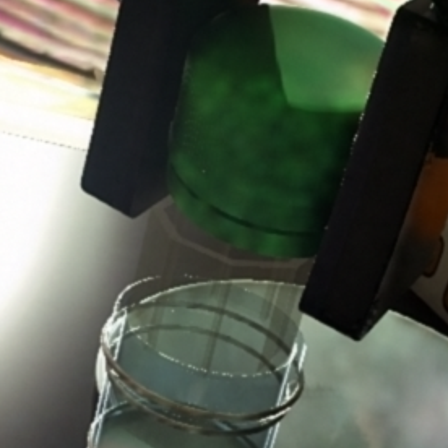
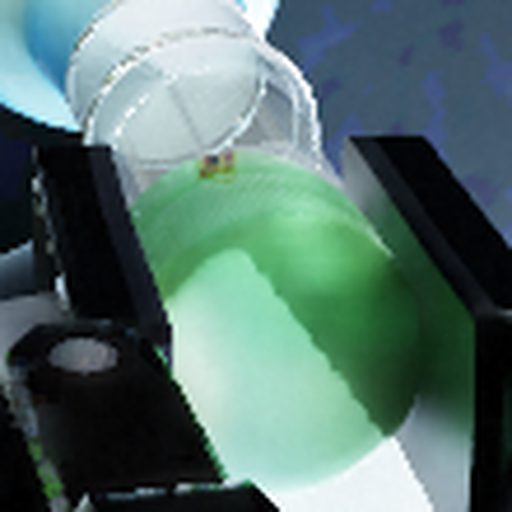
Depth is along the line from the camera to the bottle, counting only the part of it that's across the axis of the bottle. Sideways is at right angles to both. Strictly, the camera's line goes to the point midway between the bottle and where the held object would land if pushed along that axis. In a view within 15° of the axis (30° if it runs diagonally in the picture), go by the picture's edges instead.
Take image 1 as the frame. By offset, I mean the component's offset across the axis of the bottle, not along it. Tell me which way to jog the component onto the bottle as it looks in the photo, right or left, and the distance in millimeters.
Left, 2.8 millimeters
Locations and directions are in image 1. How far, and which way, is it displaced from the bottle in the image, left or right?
2.8 mm right
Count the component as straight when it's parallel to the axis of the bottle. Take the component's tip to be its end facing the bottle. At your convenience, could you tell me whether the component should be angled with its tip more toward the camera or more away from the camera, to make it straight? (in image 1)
Toward
